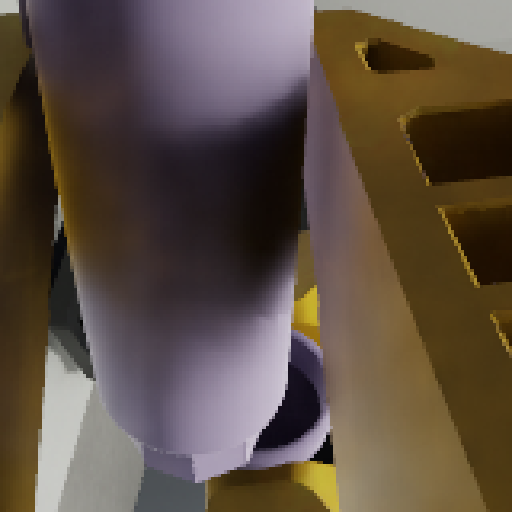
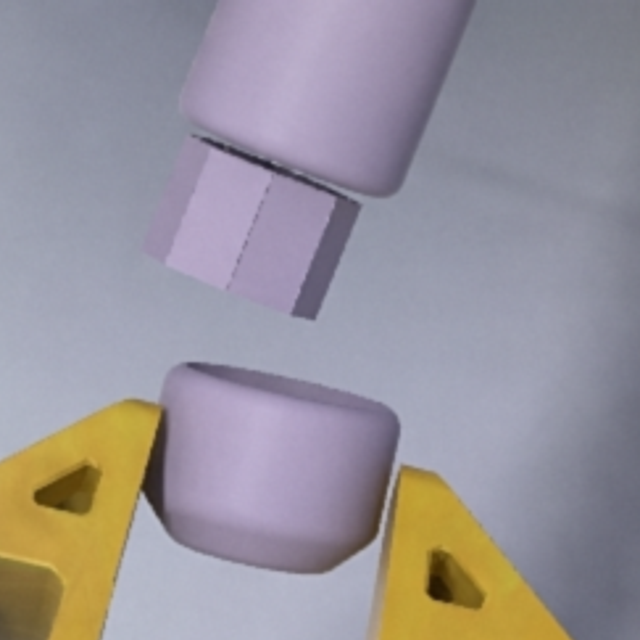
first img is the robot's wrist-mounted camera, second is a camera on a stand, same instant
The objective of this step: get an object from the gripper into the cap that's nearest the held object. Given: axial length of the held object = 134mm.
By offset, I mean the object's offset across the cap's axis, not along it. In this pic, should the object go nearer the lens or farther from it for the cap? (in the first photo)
Farther
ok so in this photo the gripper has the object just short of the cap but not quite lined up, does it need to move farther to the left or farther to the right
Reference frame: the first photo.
farther to the right
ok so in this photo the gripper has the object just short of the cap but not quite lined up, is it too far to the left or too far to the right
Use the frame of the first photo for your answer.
too far to the left
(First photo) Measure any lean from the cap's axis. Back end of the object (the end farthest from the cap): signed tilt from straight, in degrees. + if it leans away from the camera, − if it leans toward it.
10°
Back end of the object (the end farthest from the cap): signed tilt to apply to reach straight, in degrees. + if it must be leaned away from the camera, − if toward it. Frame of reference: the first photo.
-10°
